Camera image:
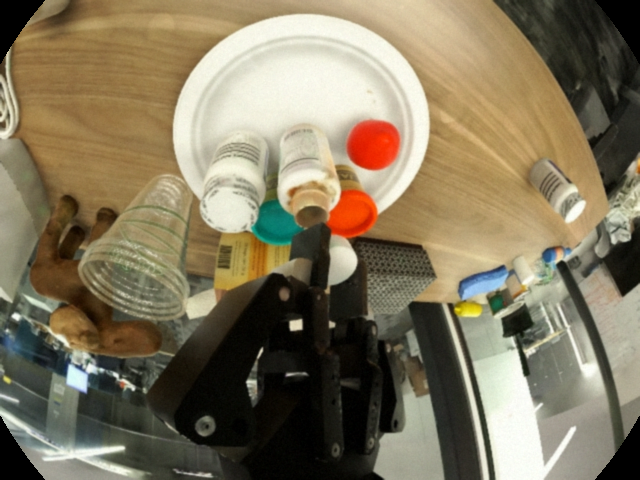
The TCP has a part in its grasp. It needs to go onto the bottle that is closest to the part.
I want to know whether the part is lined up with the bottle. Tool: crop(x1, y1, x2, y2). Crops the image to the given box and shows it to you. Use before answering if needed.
crop(260, 180, 380, 300)
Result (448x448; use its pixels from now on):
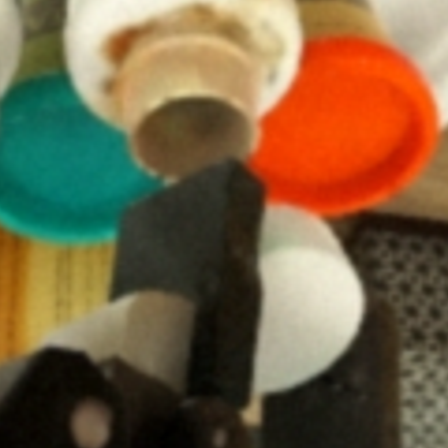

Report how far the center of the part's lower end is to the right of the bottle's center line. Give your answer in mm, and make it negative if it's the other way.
6.7

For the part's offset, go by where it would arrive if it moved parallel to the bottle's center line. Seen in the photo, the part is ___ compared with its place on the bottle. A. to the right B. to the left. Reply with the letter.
A

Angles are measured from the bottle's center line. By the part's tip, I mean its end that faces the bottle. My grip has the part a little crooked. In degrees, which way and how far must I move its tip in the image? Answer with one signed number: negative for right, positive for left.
-12°

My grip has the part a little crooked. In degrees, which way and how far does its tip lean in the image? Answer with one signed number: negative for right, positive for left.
12°

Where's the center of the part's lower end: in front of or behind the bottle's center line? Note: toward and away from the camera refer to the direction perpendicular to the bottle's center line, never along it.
behind

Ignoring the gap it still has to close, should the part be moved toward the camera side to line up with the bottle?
Yes

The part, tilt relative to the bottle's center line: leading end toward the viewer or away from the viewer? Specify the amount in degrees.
away, 14 degrees
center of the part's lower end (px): [254, 279]
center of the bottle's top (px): [193, 140]
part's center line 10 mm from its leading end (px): [275, 321]
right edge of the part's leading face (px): [339, 257]
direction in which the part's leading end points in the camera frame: [-0.27, -0.54, 0.80]
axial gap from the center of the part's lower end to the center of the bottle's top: 24.2 mm
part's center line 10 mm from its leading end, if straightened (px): [262, 335]
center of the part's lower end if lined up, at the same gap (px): [205, 258]
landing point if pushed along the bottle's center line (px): [237, 163]
